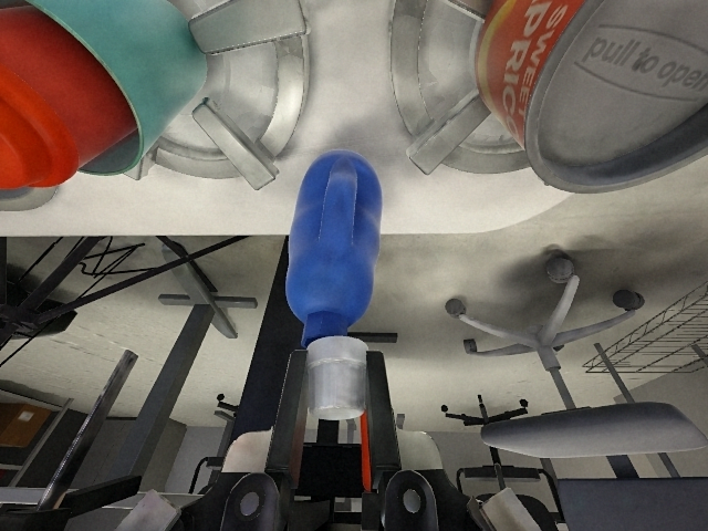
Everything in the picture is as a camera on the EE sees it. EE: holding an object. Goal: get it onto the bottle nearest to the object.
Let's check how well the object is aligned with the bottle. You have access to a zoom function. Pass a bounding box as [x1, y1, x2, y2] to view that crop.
[270, 300, 430, 460]
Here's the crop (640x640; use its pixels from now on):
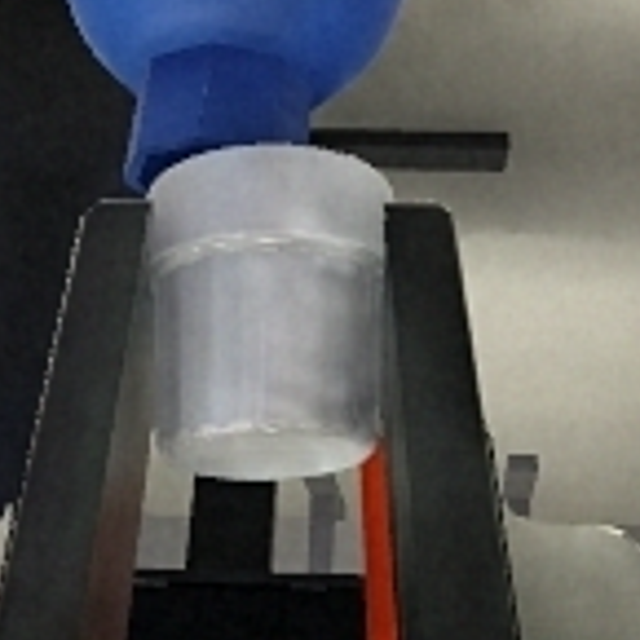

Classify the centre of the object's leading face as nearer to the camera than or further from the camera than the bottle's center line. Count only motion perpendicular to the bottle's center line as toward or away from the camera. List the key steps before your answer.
Leading end at (270, 196), bottle at (214, 182)
Gap along the axis ≈ 3.4 mm
Pushed straight on, it lands at (273, 165)
Its miss has a component of 20.5 px nearer to the camera
Scale that way ≈ 4.16 px/mm
Offset = 20.5 / 4.16 = 4.9 mm
Answer: nearer

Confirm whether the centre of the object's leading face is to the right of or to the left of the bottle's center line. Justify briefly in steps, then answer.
Leading end at (270, 196), bottle at (214, 182)
Gap along the axis ≈ 3.4 mm
Pushed straight on, it lands at (273, 165)
Its miss has a component of 56.6 px to the right
Scale that way ≈ 9.56 px/mm
Offset = 56.6 / 9.56 = 5.9 mm
Answer: right

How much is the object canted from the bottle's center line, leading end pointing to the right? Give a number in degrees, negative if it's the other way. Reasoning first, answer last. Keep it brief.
Leading end at (270, 196)
20 mm back along its center line: (267, 413)
If it were straight, that would be at (255, 413)
The difference has a component of 11.9 px to the right
At about 11.29 px/mm, that's 11.9 / 11.29 = 1.1 mm
Its back end leans asin(1.1 / 20) = 3° that way, so its leading end points to the left
Answer: -3

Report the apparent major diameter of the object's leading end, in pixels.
245

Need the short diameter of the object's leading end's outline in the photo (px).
103

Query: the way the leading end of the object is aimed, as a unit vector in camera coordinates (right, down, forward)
[-0.02, -0.75, 0.66]

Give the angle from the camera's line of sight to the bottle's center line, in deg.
66
